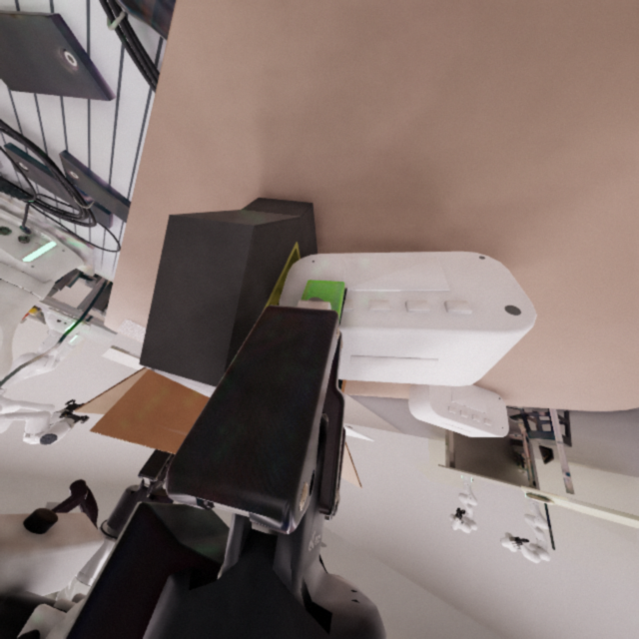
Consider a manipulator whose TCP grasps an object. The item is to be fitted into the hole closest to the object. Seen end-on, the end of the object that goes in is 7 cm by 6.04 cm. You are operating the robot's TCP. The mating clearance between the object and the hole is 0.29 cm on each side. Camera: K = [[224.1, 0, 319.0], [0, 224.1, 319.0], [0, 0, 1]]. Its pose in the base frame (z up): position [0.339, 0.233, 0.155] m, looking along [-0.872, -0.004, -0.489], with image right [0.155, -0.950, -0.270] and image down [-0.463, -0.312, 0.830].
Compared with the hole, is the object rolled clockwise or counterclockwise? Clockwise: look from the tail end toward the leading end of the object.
clockwise
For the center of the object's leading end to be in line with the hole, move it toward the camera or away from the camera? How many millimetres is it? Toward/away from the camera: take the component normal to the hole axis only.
Can't tell exactly from this view: somewhere between 2 mm away and 12 mm away. I'd look again from closer, or from another side.
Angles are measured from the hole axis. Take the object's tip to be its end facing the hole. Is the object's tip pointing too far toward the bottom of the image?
Yes
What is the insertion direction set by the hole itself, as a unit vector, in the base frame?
[-0.23, 0.97, 0.00]
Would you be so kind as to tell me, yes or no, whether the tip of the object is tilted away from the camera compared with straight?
No
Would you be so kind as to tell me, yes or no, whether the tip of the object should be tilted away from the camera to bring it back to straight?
Yes
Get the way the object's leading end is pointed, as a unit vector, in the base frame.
[-0.26, 0.95, 0.18]
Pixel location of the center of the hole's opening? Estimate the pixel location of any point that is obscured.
(286, 315)
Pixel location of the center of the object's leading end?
(291, 315)
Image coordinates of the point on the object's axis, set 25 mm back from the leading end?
(325, 315)
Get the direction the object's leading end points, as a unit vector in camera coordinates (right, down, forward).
[-0.99, -0.02, 0.13]
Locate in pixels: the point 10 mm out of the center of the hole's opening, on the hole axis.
(299, 317)
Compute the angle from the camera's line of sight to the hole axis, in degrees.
70
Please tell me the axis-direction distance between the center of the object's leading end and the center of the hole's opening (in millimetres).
5
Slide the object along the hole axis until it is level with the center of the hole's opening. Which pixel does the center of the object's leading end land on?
(285, 314)
